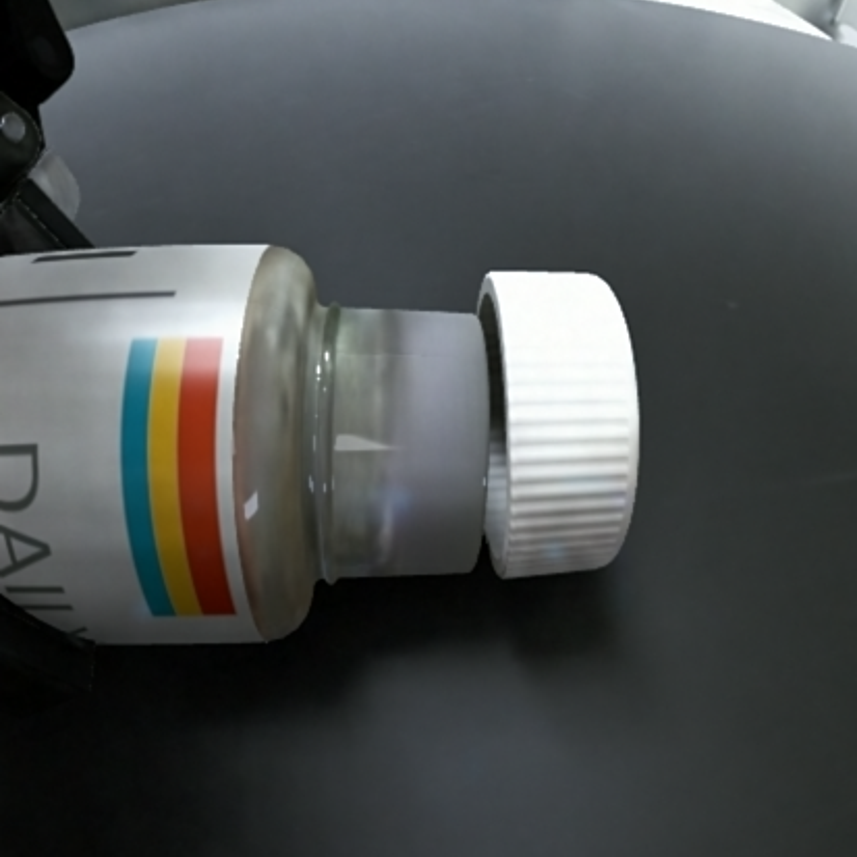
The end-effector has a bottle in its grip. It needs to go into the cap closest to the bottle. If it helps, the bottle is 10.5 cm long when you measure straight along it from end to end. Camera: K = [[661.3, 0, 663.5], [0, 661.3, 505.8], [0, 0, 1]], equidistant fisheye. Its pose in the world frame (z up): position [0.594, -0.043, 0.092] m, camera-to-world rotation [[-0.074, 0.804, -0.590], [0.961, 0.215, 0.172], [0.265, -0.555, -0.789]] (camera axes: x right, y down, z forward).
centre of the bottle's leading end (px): [463, 443]
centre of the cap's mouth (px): [487, 425]
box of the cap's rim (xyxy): [473, 292, 507, 559]
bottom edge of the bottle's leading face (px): [463, 570]
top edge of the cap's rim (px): [483, 294]
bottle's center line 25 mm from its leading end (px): [279, 443]
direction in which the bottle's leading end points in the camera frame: [0.89, -0.02, 0.45]
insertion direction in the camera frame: [0.93, -0.08, 0.37]
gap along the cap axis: 3.0 mm
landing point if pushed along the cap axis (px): [485, 442]
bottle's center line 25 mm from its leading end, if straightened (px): [282, 456]
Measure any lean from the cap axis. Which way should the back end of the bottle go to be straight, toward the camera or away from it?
Away from the camera, by 5°.
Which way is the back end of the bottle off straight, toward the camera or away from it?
Toward the camera, by 5°.
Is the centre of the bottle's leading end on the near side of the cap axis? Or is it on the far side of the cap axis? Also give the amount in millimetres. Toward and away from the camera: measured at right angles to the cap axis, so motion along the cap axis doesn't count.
Can't tell exactly from this view: probably between 2.0 mm to the near side and 8.0 mm to the far side. A closer look or another angle would help.
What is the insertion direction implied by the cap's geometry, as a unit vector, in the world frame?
[-0.35, 0.94, 0.00]
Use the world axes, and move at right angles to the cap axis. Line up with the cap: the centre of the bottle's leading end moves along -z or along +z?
+z
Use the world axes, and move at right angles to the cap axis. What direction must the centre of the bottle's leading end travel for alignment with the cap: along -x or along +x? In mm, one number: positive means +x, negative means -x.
0.5
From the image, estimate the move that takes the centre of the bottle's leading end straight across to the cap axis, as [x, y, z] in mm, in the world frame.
[0.5, 0.2, 4.0]
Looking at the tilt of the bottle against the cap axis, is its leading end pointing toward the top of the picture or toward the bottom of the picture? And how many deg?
down, 4°
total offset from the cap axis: 4.0 mm
